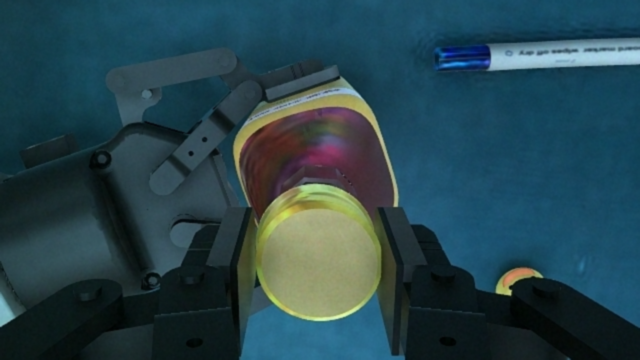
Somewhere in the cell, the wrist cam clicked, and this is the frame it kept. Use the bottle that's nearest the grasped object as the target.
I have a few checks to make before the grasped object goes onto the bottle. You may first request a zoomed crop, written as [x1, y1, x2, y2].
[190, 160, 390, 360]
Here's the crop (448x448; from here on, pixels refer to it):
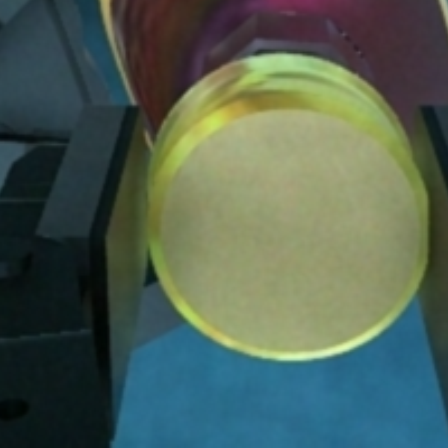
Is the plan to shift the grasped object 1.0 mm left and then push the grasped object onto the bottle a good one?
Not yet. That move goes the wrong way. Tilt the grasped object's back end 5 deg away from the camera, pivoting on its leading end. Shift the grasped object 1.0 mm right. Then slide it straight on.
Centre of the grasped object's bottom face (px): [281, 181]
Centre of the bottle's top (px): [286, 128]
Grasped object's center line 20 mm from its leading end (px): [285, 225]
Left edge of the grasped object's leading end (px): [149, 188]
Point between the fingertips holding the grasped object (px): [280, 201]
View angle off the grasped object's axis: 14 deg
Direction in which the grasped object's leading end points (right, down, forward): [-0.03, -0.15, 0.99]
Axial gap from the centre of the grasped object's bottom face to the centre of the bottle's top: 24.8 mm
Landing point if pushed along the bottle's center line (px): [279, 124]
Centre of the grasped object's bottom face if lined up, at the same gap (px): [290, 185]
